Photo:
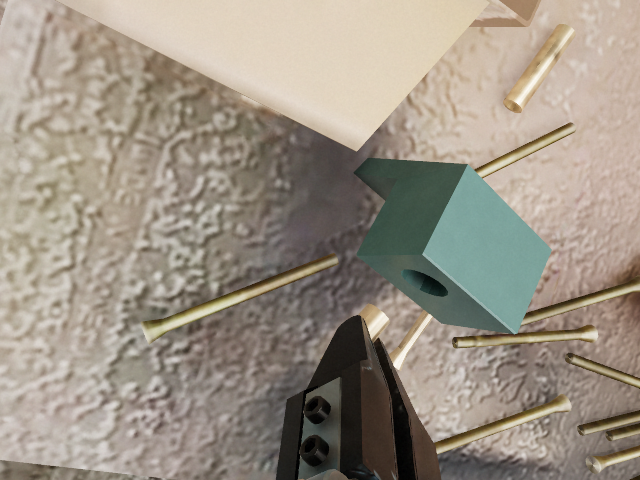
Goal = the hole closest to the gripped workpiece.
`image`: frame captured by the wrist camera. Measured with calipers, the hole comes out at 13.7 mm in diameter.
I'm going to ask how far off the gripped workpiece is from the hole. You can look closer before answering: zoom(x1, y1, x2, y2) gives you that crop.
zoom(320, 210, 480, 370)
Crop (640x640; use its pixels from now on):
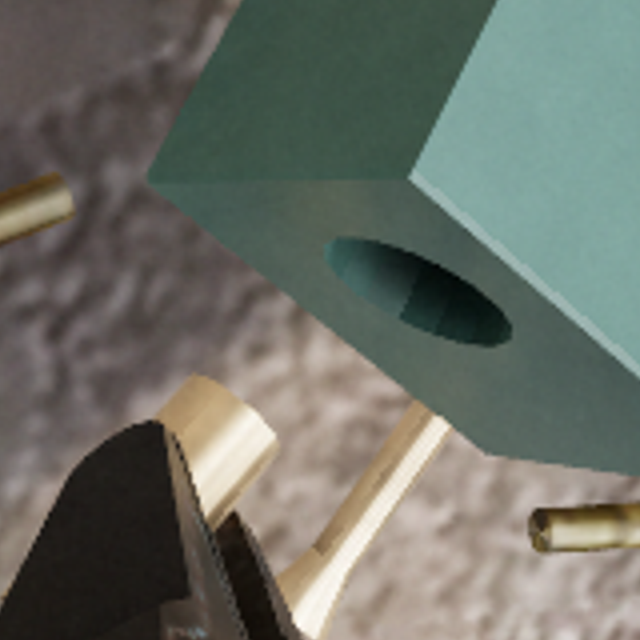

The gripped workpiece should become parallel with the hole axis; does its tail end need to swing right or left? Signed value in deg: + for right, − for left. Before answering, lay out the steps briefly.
Leading end at [233, 414]
10 mm back along its center line: [144, 519]
If it were straight, that would be at [169, 538]
The difference has a component of 30.4 px left
At about 14.45 px/mm, that's 30.4 / 14.45 = 2.1 mm
Its tail end leans asin(2.1 / 10) = 12° that way, so its leading end points right
Final answer: 12

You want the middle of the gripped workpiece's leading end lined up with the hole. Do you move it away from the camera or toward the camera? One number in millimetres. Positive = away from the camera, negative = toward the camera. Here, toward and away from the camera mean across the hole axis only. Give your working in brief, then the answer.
Leading end at [233, 414], hole at [416, 292]
Gap along the axis ≈ 11.2 mm
Pushed straight in, it lands at [301, 282]
Its miss has a component of 42.4 px away from the camera
Scale that way ≈ 4.52 px/mm
Offset = 42.4 / 4.52 = 9.4 mm
Final answer: -9.4
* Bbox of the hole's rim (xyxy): [324, 237, 511, 346]
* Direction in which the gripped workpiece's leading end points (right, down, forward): [0.65, -0.69, 0.30]
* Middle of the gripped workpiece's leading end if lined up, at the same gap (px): [346, 434]
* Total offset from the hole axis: 12.0 mm
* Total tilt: 12 deg
